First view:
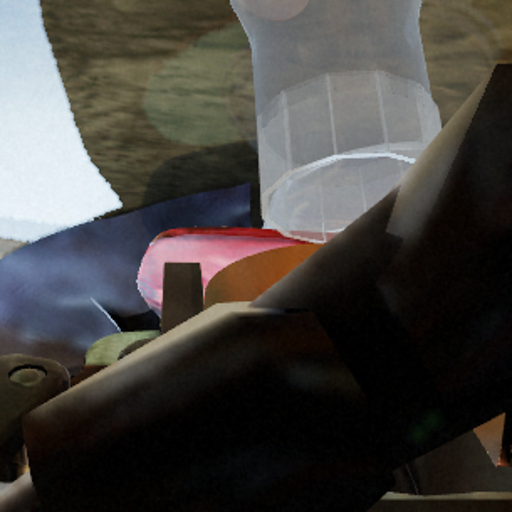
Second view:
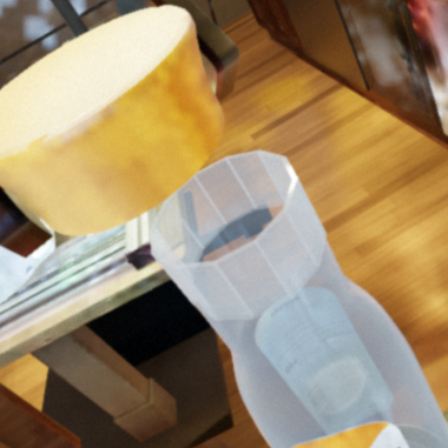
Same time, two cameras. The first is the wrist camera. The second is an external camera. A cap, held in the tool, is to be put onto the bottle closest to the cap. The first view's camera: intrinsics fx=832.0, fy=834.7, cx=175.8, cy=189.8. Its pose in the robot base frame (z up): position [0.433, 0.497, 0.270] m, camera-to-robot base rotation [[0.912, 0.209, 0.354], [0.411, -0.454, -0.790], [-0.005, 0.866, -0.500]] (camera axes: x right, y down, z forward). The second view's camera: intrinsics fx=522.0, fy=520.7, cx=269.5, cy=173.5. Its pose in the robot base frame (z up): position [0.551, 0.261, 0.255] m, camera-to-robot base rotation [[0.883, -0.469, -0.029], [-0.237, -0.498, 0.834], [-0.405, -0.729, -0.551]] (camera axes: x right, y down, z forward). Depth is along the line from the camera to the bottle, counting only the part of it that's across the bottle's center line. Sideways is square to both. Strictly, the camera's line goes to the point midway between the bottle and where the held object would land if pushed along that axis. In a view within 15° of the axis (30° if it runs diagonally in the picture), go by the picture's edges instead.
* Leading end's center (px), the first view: (317, 292)
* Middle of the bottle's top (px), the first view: (354, 202)
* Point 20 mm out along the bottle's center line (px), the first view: (364, 288)
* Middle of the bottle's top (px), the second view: (220, 203)
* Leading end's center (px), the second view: (135, 160)
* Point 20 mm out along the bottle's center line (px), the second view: (180, 142)
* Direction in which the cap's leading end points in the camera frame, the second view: [0.41, 0.73, 0.55]
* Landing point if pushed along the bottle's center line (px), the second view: (184, 226)
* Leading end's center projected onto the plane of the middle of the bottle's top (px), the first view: (309, 195)
